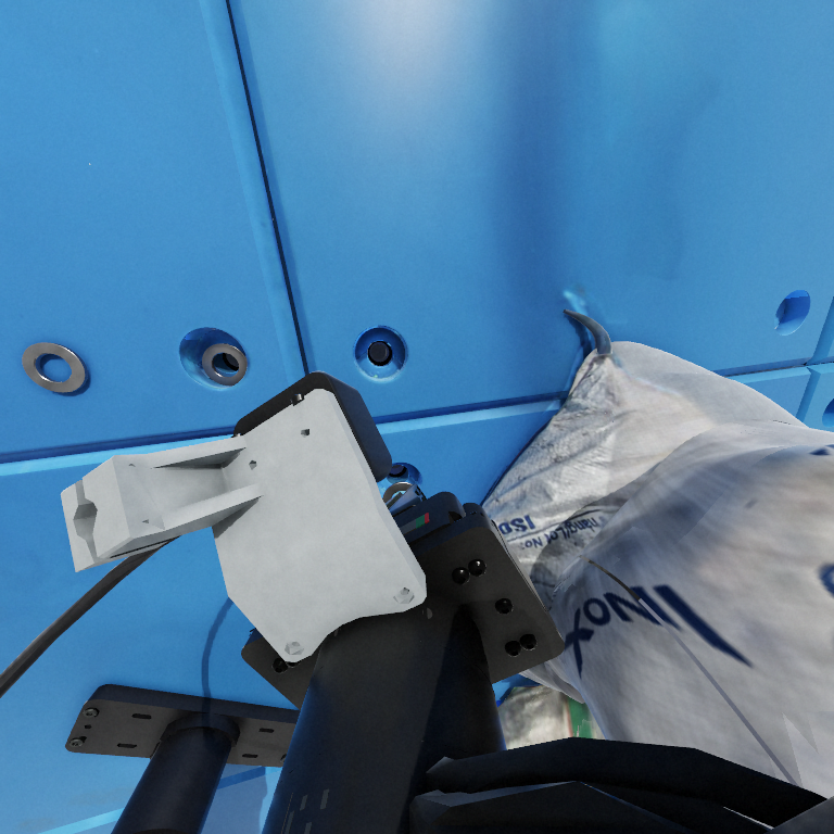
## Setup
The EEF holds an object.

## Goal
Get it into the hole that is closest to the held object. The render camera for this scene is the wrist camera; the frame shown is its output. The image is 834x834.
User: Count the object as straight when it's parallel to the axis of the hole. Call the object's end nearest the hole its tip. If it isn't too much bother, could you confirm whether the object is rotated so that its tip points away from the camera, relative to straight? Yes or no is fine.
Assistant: Yes
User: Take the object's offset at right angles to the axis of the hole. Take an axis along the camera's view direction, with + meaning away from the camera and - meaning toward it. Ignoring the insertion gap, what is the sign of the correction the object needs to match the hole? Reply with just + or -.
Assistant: +
